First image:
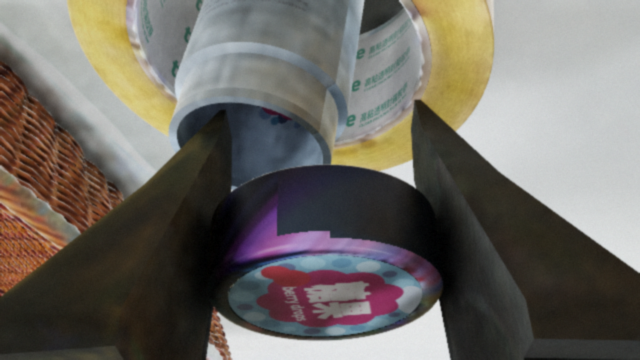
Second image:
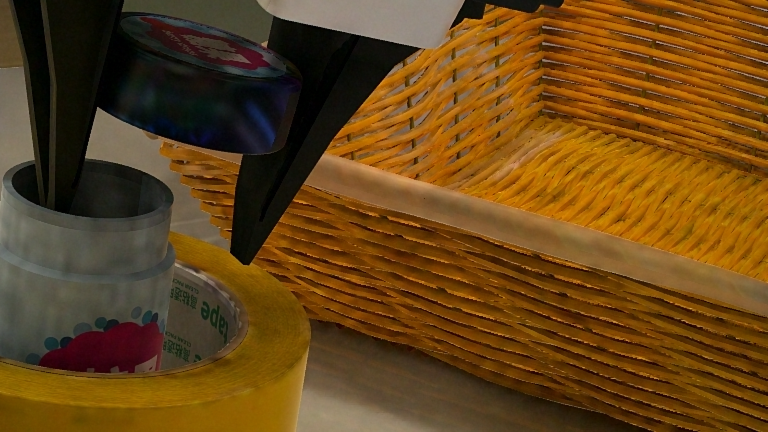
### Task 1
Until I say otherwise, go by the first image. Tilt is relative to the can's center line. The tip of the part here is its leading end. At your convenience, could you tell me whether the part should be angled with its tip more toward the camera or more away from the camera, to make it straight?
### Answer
Toward

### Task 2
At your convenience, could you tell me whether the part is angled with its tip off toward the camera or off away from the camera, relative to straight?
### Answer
Away

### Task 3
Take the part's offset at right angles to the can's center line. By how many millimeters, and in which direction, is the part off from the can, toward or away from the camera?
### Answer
3.5 mm toward the camera

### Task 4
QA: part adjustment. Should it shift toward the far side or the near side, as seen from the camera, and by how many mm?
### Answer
Far side, 3.5 mm

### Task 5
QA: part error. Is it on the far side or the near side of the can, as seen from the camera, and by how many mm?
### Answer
Near side, 3.5 mm

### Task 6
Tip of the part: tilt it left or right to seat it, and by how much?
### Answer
Right by 9°

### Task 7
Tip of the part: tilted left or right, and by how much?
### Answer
Left by 9°

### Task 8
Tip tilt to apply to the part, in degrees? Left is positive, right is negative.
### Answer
-9°

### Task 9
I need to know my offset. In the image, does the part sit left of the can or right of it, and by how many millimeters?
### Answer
Right of it, 20.3 mm
